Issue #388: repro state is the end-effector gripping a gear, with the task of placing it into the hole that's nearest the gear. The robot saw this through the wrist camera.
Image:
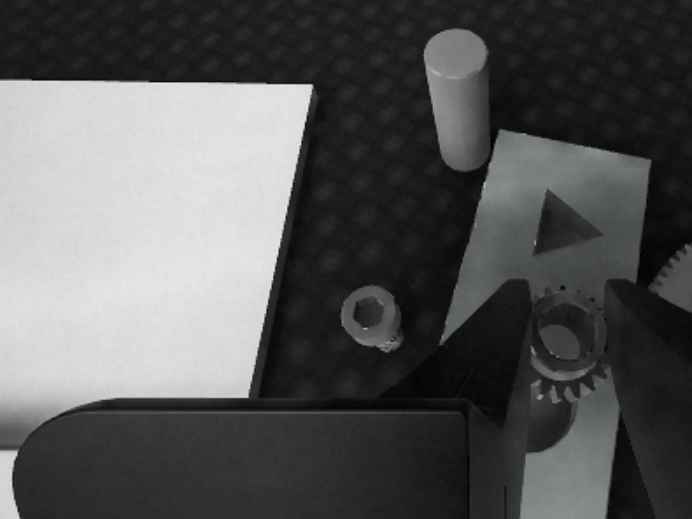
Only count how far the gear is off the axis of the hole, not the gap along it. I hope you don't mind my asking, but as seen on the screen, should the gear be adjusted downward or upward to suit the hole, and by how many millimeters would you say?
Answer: Downward, 8.6 mm
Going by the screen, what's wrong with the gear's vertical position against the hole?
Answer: It's high
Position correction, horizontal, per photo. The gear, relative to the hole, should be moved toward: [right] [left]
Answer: Left
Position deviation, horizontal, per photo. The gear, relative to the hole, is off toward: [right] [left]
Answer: Right
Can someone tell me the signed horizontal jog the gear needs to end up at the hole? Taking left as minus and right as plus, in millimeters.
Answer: -5.9 mm
